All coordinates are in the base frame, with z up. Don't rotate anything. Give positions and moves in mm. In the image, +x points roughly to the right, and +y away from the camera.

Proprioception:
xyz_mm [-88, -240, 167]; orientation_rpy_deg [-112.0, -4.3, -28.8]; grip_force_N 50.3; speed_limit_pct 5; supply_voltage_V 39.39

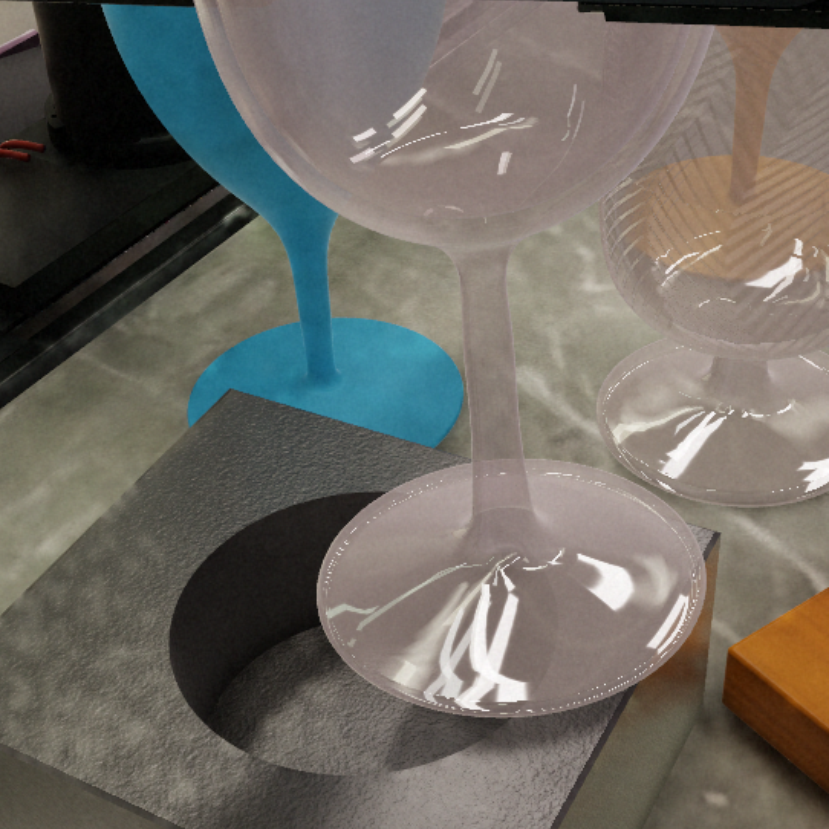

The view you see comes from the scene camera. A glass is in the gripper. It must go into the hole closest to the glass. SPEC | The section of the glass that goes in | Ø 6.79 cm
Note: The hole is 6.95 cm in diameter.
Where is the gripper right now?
[-88, -240, 167]

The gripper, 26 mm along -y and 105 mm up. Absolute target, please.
[-88, -266, 272]

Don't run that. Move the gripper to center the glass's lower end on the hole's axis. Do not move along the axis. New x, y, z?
[-114, -241, 167]
